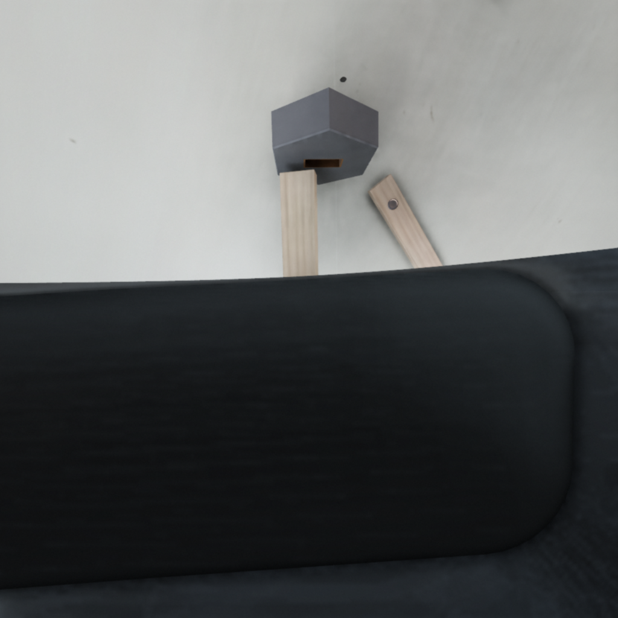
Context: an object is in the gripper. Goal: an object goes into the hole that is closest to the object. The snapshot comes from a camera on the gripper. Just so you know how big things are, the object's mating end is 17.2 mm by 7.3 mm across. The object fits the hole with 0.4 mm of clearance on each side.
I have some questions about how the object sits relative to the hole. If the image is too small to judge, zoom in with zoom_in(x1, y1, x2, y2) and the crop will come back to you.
zoom_in(190, 80, 410, 300)
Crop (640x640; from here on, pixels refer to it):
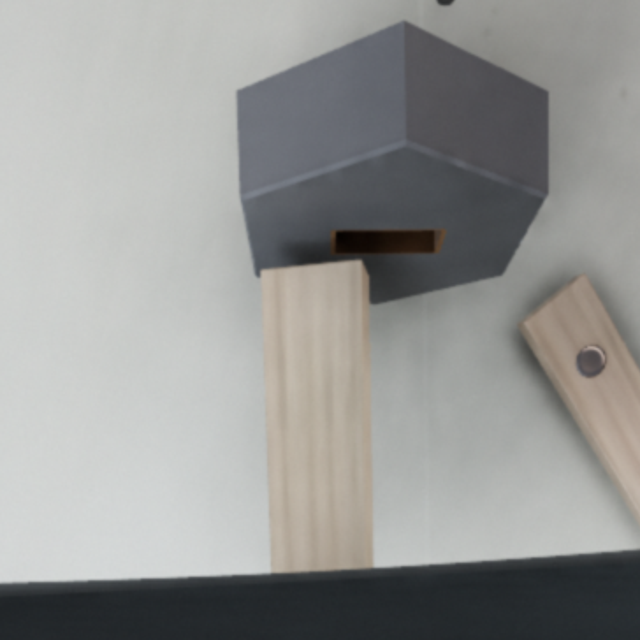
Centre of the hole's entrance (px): (387, 242)
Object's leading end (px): (315, 271)
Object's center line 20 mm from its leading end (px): (318, 395)
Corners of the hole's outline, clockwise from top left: (335, 231), (442, 230), (434, 252), (334, 253)
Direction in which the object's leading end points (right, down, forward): [-0.02, -0.99, -0.14]
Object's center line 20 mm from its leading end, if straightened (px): (318, 393)
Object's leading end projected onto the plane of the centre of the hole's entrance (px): (314, 232)
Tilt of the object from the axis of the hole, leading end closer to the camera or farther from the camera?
Closer
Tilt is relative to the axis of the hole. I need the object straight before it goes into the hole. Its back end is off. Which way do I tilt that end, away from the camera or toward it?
Toward the camera.
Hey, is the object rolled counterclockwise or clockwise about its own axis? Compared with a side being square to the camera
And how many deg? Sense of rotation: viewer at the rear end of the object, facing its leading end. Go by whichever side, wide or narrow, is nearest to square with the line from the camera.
13° counterclockwise
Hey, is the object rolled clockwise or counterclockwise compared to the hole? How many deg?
14° counterclockwise
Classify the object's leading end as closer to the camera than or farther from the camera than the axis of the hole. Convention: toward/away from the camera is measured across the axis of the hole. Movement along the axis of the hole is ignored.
Closer
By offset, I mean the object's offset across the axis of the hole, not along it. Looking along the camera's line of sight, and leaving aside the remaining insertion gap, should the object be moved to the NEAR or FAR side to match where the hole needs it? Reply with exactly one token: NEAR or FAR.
FAR
